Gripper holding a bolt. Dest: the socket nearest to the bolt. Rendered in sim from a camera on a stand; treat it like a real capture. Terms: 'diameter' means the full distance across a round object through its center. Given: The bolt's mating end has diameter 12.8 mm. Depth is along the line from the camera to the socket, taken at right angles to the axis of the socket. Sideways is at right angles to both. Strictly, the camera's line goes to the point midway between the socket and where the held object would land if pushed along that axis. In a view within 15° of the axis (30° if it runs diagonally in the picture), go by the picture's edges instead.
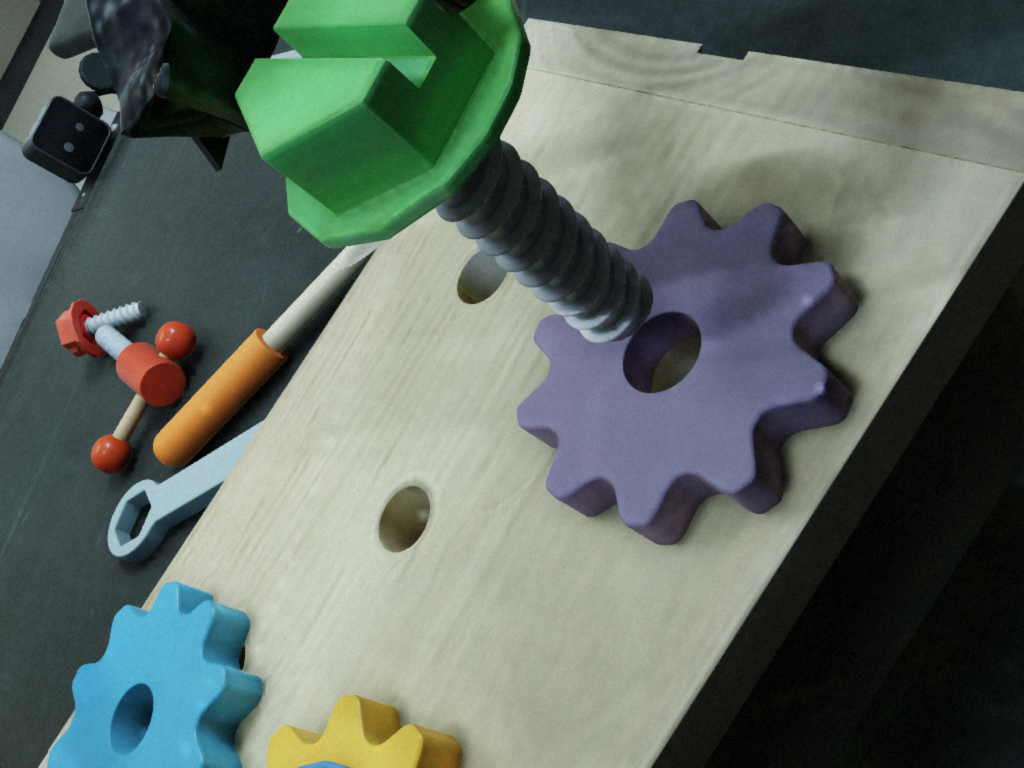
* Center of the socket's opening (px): [660, 351]
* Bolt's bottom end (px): [620, 307]
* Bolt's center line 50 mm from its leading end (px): [386, 92]
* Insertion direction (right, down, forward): [0.61, 0.42, 0.67]
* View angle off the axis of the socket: 43°
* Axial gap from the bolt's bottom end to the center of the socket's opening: 0.0109 m
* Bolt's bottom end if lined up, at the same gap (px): [620, 317]
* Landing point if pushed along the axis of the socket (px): [660, 341]
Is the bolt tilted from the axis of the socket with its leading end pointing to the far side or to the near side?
Far side
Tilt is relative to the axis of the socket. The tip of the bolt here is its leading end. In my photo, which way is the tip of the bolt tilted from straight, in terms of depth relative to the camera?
Away from the camera
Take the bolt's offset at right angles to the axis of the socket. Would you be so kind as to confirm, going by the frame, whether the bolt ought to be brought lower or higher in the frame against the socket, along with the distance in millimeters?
Lower, 1.1 mm
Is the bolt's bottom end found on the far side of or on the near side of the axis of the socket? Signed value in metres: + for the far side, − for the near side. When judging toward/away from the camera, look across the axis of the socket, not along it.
0.0014
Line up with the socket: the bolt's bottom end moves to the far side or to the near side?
Near side
